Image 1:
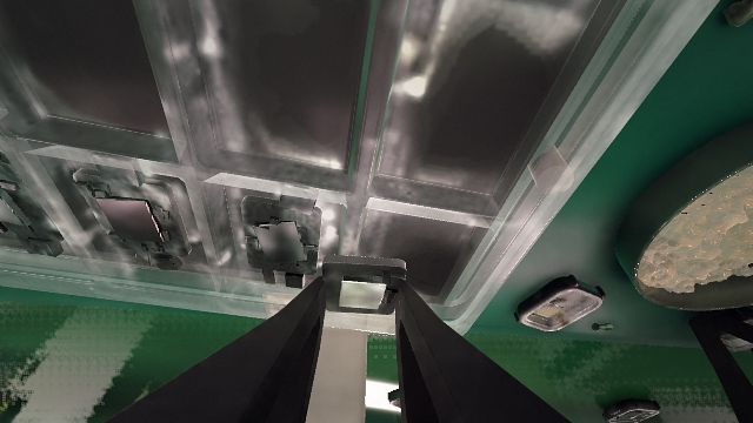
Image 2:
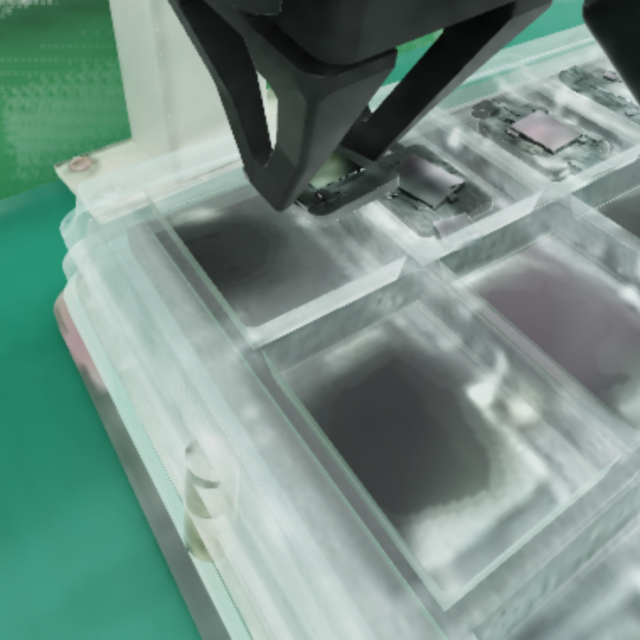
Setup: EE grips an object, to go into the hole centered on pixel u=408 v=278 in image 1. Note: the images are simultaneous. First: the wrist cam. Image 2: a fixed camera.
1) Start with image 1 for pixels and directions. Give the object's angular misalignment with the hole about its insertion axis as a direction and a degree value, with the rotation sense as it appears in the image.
anticlockwise 6 deg

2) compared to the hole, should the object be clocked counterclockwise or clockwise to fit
clockwise

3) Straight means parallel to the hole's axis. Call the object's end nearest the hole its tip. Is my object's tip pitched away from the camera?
No.

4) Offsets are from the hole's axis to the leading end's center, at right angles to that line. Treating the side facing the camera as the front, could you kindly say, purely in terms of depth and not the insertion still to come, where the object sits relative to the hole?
In front of it

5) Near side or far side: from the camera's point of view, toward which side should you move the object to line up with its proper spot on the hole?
Far side

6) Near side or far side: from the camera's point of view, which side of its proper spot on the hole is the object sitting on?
Near side

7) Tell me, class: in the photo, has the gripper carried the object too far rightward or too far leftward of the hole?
It has carried it too far leftward.

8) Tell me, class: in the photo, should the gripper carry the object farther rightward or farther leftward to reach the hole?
It should carry it farther rightward.
